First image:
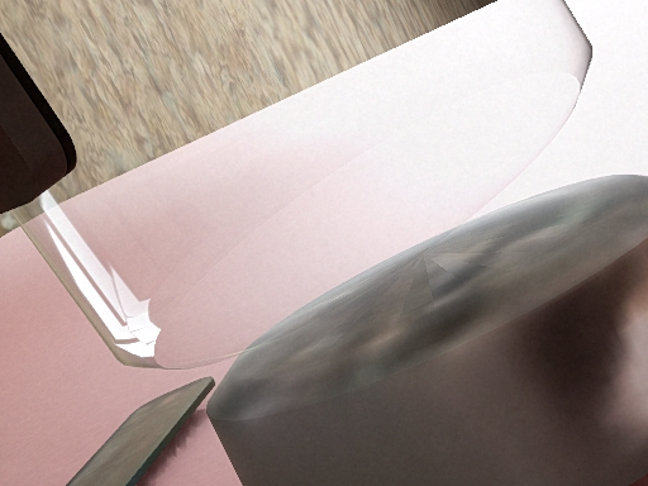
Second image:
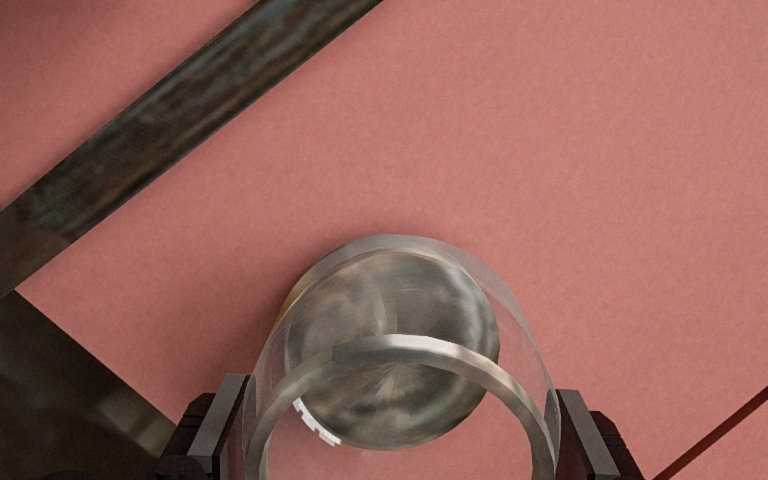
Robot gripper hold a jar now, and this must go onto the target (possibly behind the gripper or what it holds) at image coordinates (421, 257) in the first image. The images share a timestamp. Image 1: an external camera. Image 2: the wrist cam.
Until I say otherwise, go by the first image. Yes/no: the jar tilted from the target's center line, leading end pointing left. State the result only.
no
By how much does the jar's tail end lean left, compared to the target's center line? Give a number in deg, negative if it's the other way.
8
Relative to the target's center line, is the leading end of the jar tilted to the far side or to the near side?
far side
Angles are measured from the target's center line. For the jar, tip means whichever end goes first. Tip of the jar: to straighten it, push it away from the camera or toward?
Toward
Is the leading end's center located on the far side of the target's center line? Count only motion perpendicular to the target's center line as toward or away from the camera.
yes
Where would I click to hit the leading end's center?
[361, 214]
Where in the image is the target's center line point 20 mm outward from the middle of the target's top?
[356, 121]
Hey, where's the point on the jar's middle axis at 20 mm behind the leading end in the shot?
[280, 92]
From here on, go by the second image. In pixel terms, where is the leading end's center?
[401, 353]
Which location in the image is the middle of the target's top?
[397, 363]
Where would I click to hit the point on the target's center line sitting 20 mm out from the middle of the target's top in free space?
[408, 395]
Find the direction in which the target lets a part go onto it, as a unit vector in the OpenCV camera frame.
[-0.14, -0.29, 0.95]
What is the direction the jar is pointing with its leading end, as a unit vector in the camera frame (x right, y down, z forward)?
[0.03, -0.29, 0.96]
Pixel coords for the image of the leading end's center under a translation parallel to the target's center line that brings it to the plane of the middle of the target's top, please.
[396, 342]
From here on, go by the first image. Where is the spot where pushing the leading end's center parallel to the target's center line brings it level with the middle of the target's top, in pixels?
[387, 266]
